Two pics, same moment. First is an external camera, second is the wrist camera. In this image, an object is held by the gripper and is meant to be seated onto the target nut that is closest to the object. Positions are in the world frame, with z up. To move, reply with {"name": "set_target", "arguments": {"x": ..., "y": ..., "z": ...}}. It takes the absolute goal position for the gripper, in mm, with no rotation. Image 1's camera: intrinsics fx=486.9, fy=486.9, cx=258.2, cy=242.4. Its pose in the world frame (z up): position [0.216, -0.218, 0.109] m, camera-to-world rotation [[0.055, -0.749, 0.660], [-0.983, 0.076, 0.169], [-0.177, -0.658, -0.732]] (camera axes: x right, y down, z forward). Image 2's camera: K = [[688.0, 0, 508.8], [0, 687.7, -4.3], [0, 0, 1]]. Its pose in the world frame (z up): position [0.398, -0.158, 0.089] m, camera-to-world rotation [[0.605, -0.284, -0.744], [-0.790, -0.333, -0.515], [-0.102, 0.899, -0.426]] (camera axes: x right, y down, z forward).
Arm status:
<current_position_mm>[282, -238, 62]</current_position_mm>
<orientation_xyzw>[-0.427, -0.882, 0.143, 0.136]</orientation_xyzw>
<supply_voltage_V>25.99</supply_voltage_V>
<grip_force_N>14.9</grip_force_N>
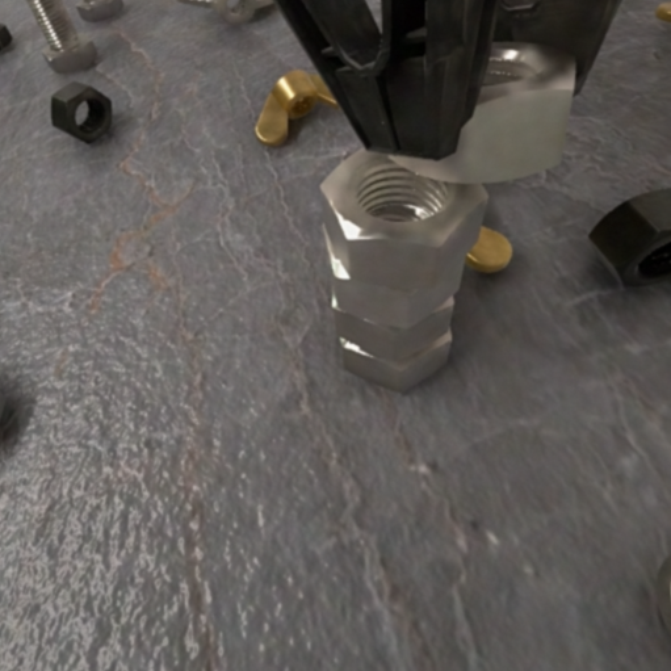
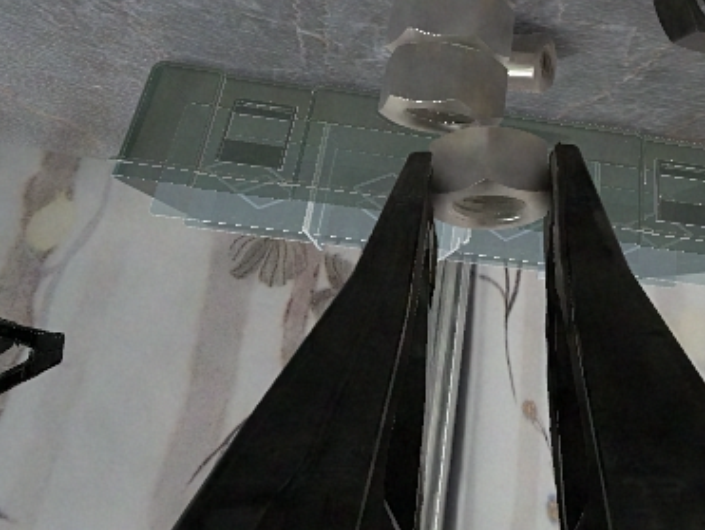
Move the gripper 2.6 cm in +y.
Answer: {"name": "set_target", "arguments": {"x": 282, "y": -212, "z": 62}}
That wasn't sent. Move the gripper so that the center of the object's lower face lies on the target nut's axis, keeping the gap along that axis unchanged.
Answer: {"name": "set_target", "arguments": {"x": 279, "y": -227, "z": 62}}
